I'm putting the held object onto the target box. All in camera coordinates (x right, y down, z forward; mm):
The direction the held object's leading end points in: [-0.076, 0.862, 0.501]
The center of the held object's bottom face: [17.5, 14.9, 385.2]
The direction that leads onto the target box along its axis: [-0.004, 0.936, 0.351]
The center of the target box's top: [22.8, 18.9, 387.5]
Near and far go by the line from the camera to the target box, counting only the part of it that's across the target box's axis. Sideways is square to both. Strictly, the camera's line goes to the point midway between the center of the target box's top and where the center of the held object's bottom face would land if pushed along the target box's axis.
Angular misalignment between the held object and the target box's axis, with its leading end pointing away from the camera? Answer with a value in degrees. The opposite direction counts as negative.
9.3
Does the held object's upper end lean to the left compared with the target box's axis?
No
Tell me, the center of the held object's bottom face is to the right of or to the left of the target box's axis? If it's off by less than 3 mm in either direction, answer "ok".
Left
